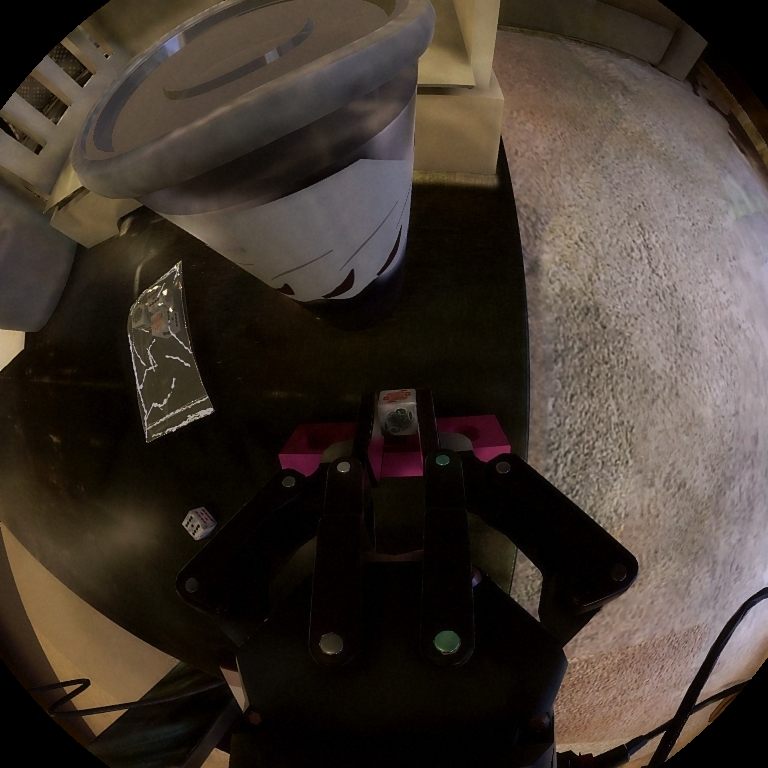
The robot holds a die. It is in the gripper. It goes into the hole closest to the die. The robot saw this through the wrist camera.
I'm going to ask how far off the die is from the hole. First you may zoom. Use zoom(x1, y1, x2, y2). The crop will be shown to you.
zoom(340, 390, 460, 510)
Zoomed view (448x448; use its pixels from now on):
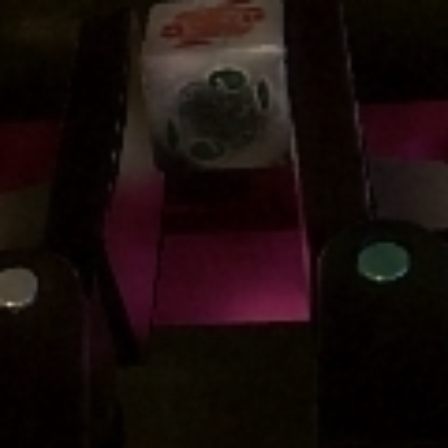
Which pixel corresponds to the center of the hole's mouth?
(182, 177)
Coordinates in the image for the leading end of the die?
(226, 139)
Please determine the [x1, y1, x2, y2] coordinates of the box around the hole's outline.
[106, 142, 251, 215]
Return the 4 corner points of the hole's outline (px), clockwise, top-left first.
(123, 147), (251, 142), (248, 210), (106, 215)
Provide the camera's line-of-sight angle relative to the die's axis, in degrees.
61°
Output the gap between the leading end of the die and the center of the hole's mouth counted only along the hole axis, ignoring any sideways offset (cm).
0.85 cm
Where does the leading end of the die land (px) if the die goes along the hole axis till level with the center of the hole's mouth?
(230, 200)
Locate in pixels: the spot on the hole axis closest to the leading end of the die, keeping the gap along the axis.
(176, 118)
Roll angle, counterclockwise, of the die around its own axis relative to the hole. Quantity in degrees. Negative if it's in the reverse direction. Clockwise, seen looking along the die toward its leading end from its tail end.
0
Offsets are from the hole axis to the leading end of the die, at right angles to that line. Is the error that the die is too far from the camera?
No
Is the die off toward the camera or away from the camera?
toward the camera
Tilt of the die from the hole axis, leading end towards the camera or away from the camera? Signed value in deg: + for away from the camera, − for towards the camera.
2
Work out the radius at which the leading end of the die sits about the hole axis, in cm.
0.89 cm
